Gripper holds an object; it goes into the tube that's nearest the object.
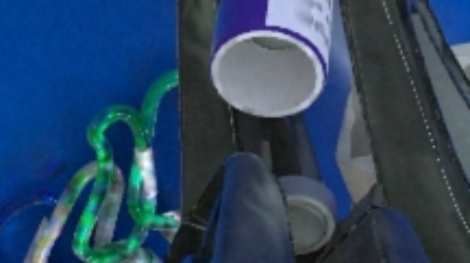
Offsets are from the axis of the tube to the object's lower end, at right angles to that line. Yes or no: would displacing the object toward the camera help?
Yes
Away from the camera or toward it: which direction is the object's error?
Away from the camera.
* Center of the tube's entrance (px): (267, 74)
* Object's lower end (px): (293, 205)
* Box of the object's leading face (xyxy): [250, 173, 336, 236]
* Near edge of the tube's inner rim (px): (270, 35)
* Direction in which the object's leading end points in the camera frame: [-0.01, -0.68, 0.74]
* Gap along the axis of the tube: 16.7 mm
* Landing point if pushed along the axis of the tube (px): (301, 98)
